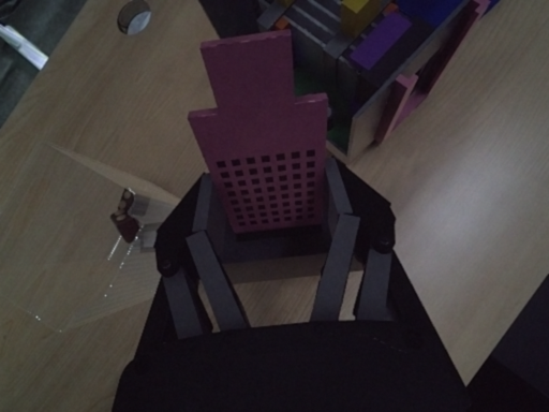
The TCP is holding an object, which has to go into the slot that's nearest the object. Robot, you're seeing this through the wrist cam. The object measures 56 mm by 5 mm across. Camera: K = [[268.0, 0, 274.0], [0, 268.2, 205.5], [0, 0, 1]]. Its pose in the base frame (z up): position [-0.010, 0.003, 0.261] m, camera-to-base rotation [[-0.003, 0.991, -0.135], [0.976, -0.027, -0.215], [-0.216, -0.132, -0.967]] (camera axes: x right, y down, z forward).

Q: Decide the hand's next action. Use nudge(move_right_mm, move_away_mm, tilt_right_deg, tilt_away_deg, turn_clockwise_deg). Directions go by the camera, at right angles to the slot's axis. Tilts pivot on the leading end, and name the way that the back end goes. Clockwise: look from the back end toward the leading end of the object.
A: nudge(0.0, 0.5, 0, -2, 0)
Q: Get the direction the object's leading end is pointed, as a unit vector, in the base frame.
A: [0.51, -0.08, -0.86]
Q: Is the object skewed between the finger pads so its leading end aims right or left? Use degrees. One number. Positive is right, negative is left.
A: 0
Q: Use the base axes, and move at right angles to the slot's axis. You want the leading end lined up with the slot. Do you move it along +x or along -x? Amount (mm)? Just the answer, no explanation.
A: -x, 0.4 mm
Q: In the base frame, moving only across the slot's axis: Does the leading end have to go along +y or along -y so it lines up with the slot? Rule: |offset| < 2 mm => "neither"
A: neither
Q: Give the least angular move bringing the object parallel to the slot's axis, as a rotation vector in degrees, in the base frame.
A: [0, 2, 0]
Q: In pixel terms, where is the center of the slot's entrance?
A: [278, 232]
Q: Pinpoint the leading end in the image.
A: [277, 226]
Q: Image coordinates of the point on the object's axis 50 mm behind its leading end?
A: [268, 170]
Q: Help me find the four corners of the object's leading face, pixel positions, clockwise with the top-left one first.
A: [236, 228], [319, 219], [320, 224], [236, 234]
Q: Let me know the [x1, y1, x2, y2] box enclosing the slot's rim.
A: [236, 223, 323, 242]
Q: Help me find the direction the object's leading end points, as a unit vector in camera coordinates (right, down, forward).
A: [0.11, 0.62, 0.78]
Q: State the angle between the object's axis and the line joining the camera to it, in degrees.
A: 35°
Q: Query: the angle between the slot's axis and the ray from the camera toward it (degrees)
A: 31°
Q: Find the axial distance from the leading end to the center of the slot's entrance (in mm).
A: 8.4 mm
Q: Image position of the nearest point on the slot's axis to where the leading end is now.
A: [277, 226]
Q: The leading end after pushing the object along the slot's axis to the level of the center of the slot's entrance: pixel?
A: [279, 233]
